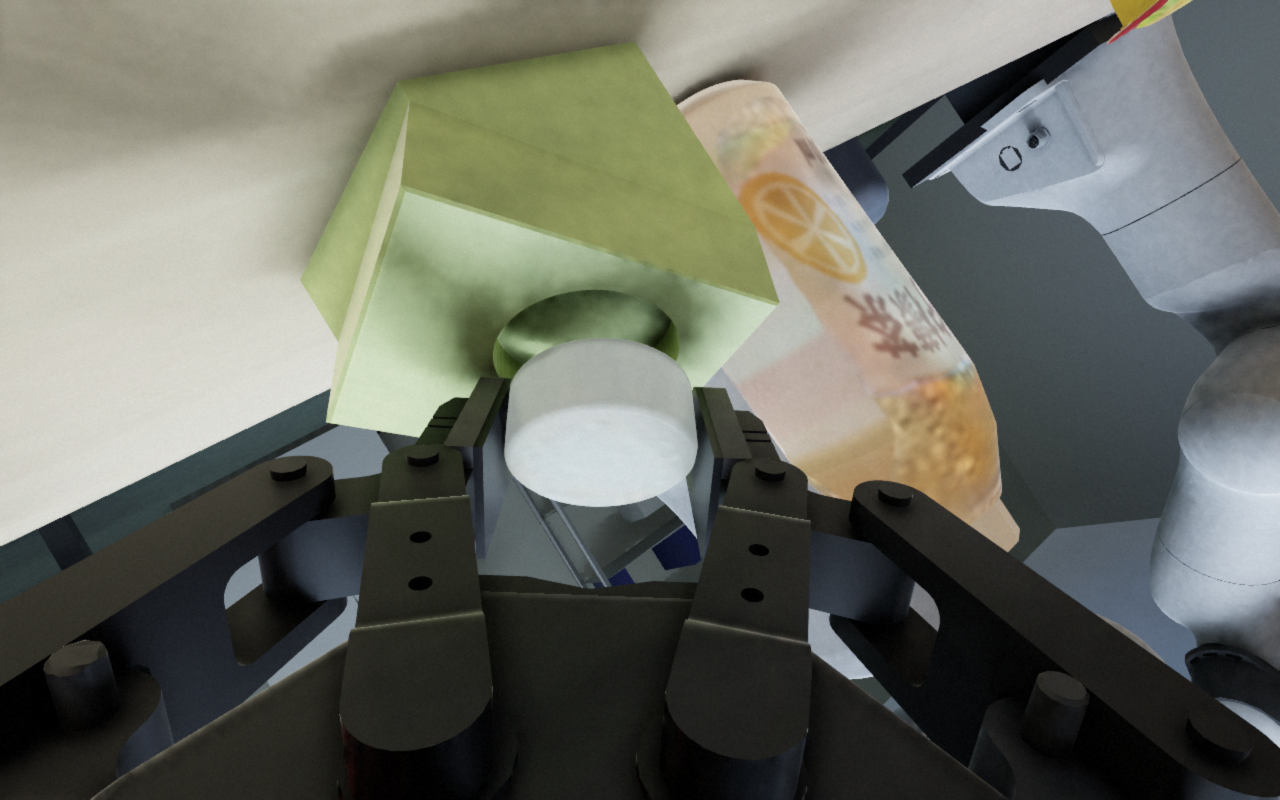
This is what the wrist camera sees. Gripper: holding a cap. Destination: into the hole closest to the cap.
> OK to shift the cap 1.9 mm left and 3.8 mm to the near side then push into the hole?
No. Swing the cap's tail end 4.8° right, pivoting on its leading end. Then make that move, and push it straight in.
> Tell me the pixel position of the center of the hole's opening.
[587, 356]
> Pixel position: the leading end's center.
[600, 396]
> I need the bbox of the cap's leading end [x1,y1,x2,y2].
[509, 335, 690, 445]
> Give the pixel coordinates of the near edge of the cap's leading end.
[594, 335]
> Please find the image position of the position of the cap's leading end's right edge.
[691, 392]
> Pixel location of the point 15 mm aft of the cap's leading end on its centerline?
[601, 455]
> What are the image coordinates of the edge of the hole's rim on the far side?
[593, 409]
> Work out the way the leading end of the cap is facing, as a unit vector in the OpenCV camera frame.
[-0.04, -0.80, 0.59]
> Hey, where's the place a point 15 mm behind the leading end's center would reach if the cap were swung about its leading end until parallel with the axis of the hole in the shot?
[607, 455]
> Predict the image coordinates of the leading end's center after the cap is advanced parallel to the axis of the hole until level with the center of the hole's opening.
[597, 366]
